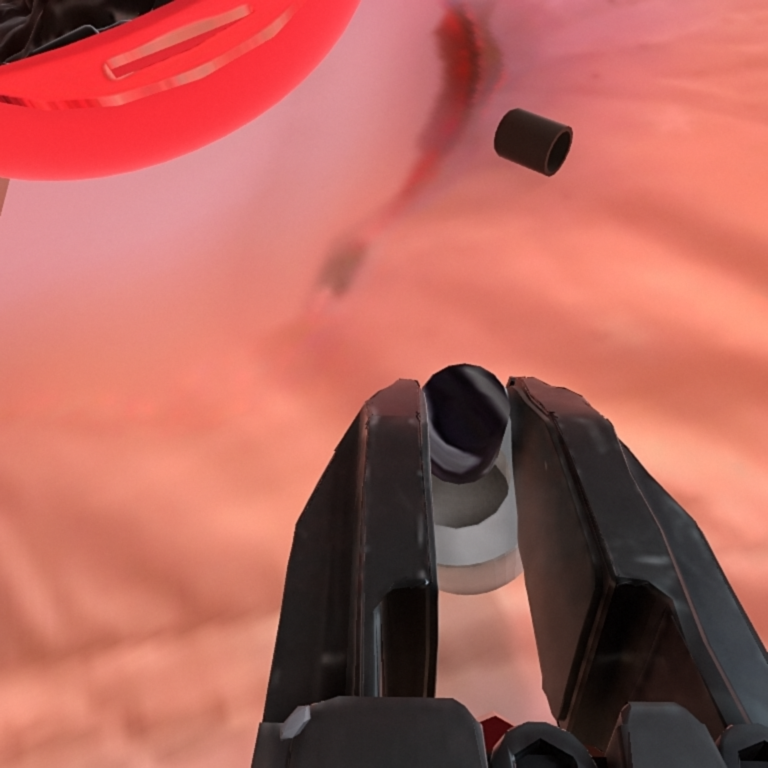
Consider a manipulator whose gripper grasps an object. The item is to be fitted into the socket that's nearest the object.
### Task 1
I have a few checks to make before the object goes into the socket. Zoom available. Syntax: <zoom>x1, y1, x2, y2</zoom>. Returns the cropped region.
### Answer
<zoom>360, 360, 560, 560</zoom>
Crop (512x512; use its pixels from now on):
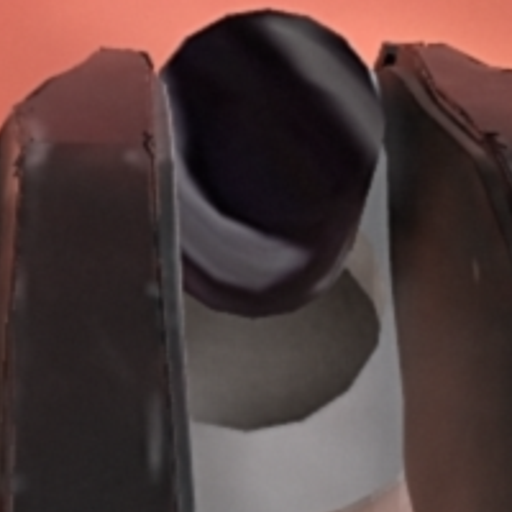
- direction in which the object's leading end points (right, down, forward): [0.05, 0.49, 0.87]
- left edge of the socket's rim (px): [111, 320]
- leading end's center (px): [251, 221]
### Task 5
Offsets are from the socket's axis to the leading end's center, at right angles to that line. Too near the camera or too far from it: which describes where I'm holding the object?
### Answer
Too far from it.
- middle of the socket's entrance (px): [246, 296]
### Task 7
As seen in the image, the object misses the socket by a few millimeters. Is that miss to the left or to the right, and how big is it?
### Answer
To the right, 1 mm
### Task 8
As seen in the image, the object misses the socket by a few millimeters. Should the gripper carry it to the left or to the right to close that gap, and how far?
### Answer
To the left, 1 mm
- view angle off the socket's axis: 21.6°
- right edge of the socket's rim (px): [383, 272]
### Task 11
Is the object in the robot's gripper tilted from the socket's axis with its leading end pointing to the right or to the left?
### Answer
left
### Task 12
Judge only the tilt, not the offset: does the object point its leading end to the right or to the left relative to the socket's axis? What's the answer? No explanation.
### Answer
left
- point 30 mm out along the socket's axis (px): [208, 112]
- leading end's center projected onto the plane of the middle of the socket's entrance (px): [259, 264]
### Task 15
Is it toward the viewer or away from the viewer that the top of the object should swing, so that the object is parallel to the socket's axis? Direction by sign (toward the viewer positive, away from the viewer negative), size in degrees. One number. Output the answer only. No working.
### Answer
-1.4
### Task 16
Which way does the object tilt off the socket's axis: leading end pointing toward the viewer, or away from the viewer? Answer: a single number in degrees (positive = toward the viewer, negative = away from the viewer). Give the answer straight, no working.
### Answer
-1.4
